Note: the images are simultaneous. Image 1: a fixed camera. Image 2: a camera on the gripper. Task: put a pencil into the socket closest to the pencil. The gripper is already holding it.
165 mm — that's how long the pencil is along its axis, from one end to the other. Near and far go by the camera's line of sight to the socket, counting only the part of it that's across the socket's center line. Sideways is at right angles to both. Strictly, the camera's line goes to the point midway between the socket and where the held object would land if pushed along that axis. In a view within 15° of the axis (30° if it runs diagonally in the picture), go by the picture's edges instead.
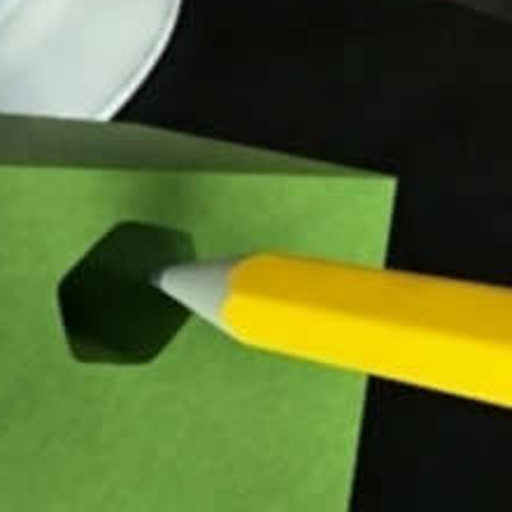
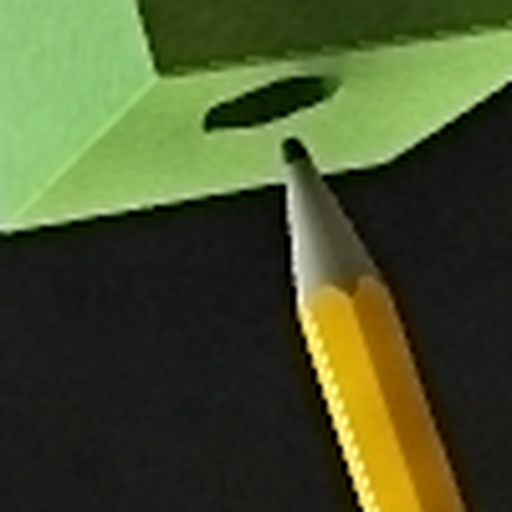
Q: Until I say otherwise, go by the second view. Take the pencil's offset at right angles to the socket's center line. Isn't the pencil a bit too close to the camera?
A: Yes
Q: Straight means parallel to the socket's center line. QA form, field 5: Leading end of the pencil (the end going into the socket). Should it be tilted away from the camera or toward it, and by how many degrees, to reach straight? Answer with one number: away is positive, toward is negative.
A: -6°
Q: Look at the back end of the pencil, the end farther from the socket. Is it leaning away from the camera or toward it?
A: Toward it
